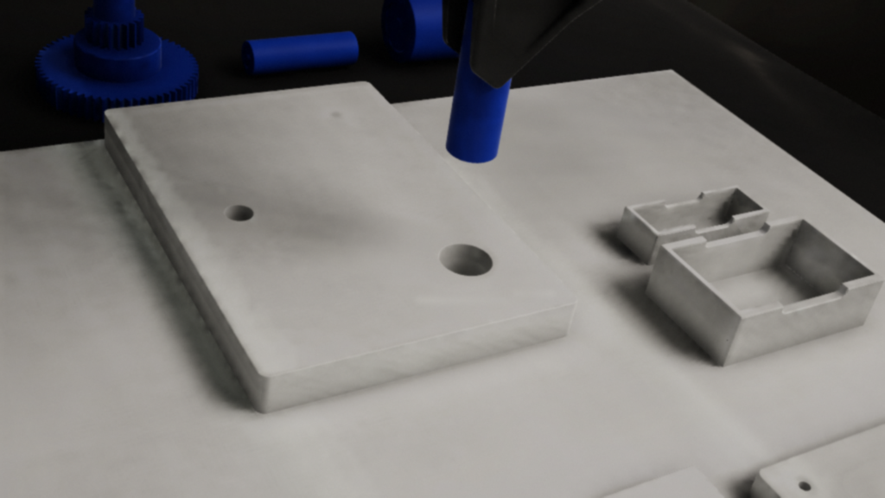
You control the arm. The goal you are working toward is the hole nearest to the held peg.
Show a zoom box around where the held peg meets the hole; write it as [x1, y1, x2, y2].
[310, 90, 580, 360]
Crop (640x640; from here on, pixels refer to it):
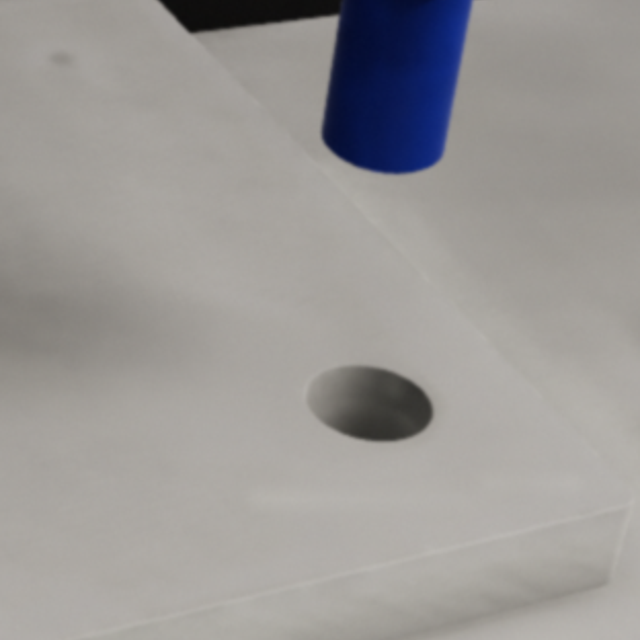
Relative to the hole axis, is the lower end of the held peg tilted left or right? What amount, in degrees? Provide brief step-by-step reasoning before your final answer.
Lower end at x=382, y=143
10 mm back along its center line: x=394, y=74
If it were straight, that would be at x=395, y=74
The difference has a component of 1.5 px left
At about 8.02 px/mm, that's 1.5 / 8.02 = 0.2 mm
Its back end leans asin(0.2 / 10) = 1° that way, so its lower end points right
So: 1° right
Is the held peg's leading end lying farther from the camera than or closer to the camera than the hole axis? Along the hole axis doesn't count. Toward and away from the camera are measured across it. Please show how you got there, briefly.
Lower end at x=382, y=143, hole at x=368, y=401
Gap along the axis ≈ 37.4 mm
Pushed straight in, it lands at x=336, y=382
Its miss has a component of 13.0 px farther from the camera
Scale that way ≈ 4.21 px/mm
Offset = 13.0 / 4.21 = 3.1 mm
So: farther
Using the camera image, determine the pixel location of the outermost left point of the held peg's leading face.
x=321, y=132
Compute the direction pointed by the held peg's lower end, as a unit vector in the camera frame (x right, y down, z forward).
[-0.13, 0.81, 0.58]
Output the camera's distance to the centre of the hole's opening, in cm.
35.4 cm
